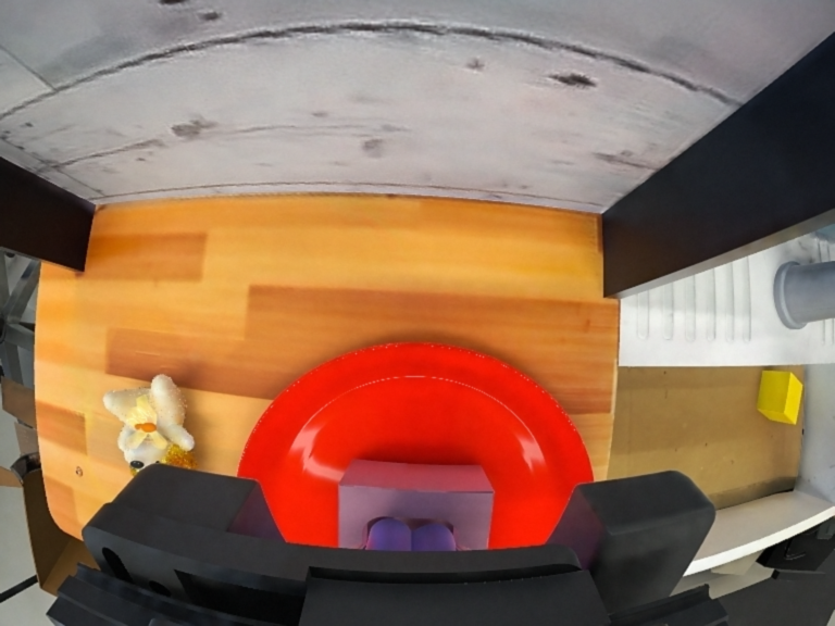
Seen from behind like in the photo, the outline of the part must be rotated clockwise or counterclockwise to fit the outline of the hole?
counterclockwise
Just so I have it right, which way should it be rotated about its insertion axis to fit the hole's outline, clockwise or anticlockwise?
Anticlockwise
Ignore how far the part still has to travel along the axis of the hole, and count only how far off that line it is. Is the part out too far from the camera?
No
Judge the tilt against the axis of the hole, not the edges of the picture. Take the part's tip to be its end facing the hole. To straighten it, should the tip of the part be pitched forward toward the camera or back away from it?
The tip should be pitched forward toward the camera.
